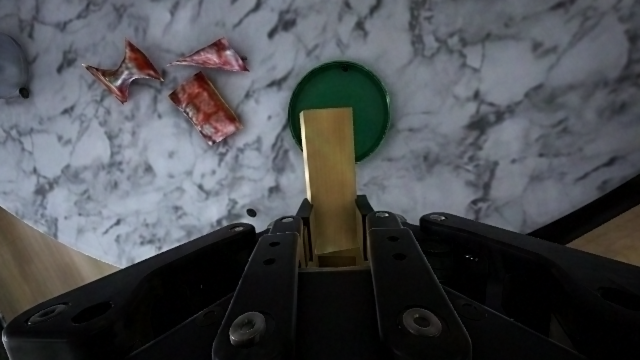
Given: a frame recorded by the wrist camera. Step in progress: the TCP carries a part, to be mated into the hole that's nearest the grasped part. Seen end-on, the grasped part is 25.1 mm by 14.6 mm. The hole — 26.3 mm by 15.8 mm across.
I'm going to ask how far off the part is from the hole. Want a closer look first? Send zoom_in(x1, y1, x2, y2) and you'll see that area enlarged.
zoom_in(230, 50, 540, 360)
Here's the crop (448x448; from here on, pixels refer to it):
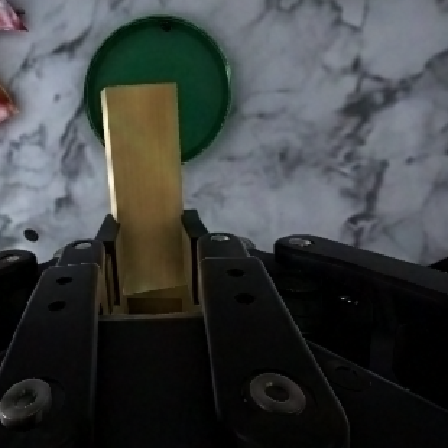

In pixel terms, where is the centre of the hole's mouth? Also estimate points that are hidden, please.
(152, 310)

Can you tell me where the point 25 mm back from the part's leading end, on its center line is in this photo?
(147, 222)

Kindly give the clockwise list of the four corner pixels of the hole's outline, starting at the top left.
(126, 297), (181, 298), (182, 325), (121, 323)

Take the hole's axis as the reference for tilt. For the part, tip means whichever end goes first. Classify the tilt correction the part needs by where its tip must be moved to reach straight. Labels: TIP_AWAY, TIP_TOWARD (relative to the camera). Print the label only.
TIP_AWAY

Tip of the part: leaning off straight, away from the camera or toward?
Toward

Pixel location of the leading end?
(151, 281)

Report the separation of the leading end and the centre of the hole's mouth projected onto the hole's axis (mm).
23.4

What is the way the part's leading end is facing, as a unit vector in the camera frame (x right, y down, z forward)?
[0.08, 0.98, 0.19]

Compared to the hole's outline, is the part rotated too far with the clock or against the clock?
against

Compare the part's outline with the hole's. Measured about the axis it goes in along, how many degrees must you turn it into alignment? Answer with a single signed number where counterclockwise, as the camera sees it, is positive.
-19.6 degrees

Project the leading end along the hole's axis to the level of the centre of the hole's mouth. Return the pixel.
(155, 324)

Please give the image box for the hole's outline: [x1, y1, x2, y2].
[121, 297, 182, 325]

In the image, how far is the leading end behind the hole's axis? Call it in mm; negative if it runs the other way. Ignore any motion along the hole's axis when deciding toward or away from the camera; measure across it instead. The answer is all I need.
-7.8

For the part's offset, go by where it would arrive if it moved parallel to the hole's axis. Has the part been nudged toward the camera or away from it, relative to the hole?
Toward it
